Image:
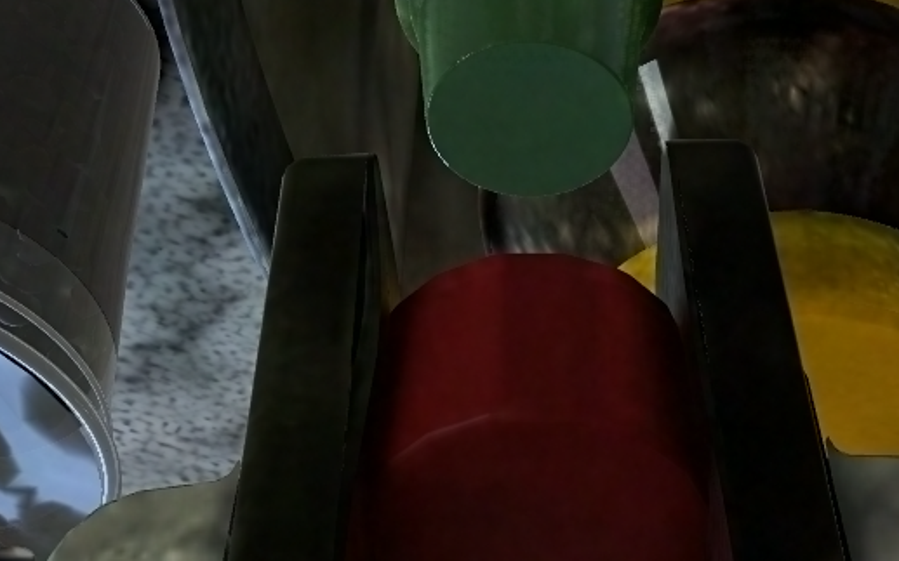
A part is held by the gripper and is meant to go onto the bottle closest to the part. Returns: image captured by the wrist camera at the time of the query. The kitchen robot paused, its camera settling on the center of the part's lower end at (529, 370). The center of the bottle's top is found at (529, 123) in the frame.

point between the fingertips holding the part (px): (522, 223)
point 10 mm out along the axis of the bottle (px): (529, 205)
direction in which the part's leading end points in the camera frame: [-0.01, -0.61, 0.80]
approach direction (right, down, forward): [0.01, -0.67, 0.75]
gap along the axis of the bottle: 25.1 mm
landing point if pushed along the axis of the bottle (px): (530, 140)

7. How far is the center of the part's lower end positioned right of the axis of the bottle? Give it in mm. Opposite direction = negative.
0.1

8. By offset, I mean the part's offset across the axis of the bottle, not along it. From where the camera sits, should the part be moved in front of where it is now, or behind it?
in front

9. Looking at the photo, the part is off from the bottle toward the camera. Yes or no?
No

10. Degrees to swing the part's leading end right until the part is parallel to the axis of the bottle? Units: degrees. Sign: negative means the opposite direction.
1

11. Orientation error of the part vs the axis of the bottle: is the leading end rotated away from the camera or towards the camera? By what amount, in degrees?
away, 4 degrees
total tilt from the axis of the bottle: 5 degrees
